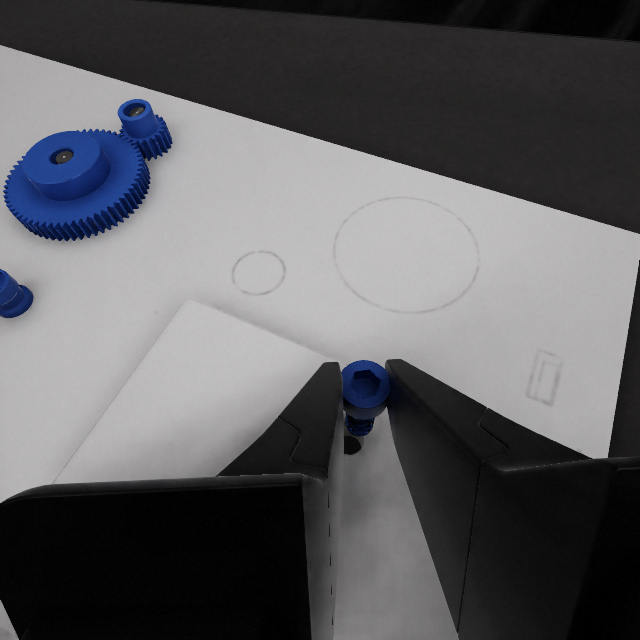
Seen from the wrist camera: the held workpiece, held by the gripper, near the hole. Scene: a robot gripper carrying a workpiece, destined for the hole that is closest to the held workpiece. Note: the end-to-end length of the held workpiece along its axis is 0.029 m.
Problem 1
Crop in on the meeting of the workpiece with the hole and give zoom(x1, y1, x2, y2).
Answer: zoom(310, 380, 410, 480)
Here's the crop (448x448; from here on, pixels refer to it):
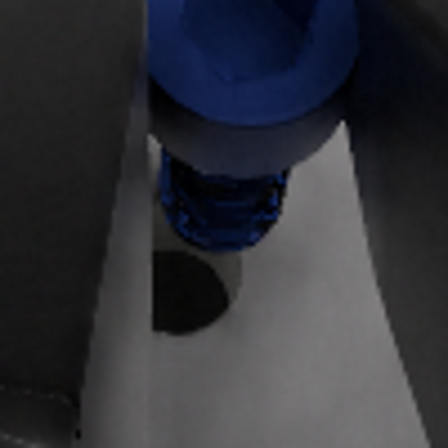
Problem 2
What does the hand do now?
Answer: Tilt the workpiece's back end 4.4° down in the image, pivoting on its lower end. Shift the workpiece 3.0 mm left and 3.6 mm down in the image. Then guide it straight in.
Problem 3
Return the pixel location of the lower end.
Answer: [220, 192]
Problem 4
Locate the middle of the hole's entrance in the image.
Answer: [174, 266]
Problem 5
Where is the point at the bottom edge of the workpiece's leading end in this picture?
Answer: [223, 254]
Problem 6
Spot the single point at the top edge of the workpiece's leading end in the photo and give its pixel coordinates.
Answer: [217, 132]
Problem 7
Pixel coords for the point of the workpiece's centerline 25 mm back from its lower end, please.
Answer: [242, 38]
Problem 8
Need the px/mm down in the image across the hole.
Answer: 14.7
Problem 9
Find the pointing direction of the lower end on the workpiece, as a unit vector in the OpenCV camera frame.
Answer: [0.03, 0.55, 0.84]
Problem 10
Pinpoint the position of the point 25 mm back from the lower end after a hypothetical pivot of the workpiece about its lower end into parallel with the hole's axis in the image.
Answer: [240, 71]
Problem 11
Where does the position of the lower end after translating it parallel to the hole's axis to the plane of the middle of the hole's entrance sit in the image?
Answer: [216, 213]
